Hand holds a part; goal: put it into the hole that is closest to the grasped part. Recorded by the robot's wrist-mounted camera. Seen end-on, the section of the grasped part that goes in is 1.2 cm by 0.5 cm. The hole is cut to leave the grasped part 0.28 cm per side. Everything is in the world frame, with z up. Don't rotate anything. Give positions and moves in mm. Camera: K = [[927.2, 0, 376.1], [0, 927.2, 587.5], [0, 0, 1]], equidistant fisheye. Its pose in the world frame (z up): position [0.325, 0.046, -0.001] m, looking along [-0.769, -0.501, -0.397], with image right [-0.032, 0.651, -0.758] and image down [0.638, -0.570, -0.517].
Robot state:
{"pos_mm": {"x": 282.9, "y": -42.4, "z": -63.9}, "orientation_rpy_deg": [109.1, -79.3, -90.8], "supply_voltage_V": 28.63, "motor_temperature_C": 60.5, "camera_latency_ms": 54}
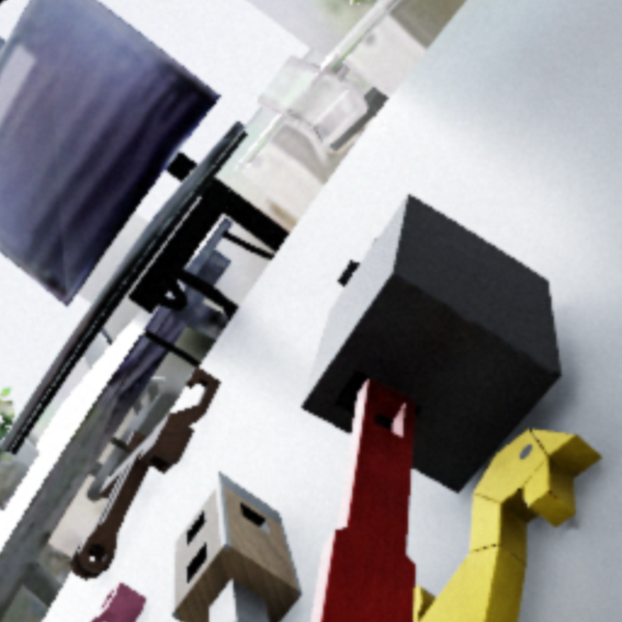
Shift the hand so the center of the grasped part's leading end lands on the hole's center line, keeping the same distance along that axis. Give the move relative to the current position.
{"x": -0.6, "y": -5.8, "z": -1.8}
